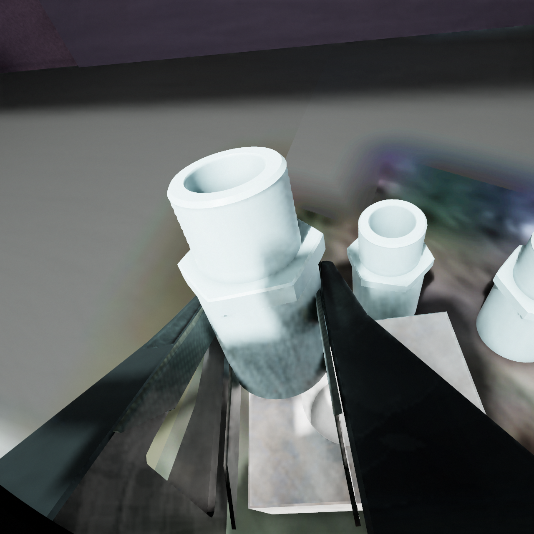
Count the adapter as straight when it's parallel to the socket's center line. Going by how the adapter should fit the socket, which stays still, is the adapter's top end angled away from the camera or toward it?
The top end is angled 13 degrees away from the camera.
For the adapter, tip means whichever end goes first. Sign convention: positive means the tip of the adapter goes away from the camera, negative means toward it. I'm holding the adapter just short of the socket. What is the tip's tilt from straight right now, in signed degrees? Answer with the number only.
-13
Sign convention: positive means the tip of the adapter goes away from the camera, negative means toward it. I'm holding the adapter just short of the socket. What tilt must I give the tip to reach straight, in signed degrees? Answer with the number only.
13
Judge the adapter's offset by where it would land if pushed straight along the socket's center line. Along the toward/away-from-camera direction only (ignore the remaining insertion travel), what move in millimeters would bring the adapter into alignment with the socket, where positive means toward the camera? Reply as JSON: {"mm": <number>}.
{"mm": 9.0}
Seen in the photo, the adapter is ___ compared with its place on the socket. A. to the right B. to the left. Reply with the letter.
B
